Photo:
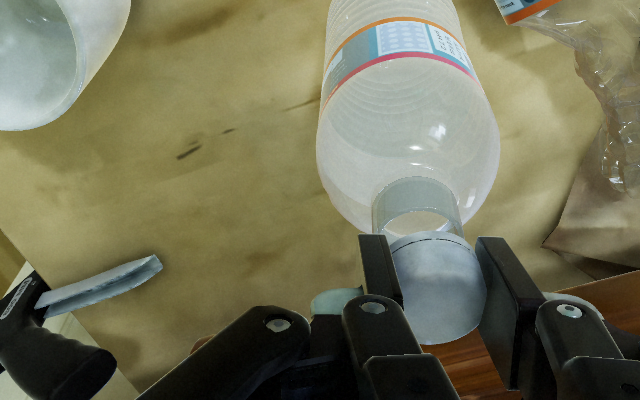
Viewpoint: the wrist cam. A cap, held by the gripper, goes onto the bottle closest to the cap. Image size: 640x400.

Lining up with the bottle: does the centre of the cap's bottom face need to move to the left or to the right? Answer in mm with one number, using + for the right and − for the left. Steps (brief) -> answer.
Leading end at (425, 268), bottle at (418, 243)
Gap along the axis ≈ 16.1 mm
Pushed straight on, it lands at (420, 231)
Its miss has a component of 3.9 px to the right
Scale that way ≈ 3.57 px/mm
Offset = 3.9 / 3.57 = 1.1 mm
Answer: -1.1
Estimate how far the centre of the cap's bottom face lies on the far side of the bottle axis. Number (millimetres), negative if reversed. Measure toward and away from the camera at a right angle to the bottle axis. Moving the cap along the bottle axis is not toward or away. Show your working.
Leading end at (425, 268), bottle at (418, 243)
Gap along the axis ≈ 16.1 mm
Pushed straight on, it lands at (420, 231)
Its miss has a component of 12.1 px nearer to the camera
Scale that way ≈ 2.78 px/mm
Offset = 12.1 / 2.78 = 4.4 mm
Answer: -4.4
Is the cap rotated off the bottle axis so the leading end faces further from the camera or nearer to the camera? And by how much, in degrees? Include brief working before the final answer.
Leading end at (425, 268)
10 mm back along its center line: (432, 295)
If it were straight, that would be at (429, 295)
The difference has a component of 0.9 px further from the camera
At about 2.97 px/mm, that's 0.9 / 2.97 = 0.3 mm
Its back end leans asin(0.3 / 10) = 2° that way, so its leading end points nearer to the camera
Answer: Nearer, 2°
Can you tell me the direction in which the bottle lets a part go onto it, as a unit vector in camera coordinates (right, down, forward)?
[0.04, -0.57, 0.82]
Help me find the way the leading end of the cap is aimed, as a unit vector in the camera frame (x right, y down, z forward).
[-0.03, -0.58, 0.81]
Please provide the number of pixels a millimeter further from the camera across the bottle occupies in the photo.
2.7
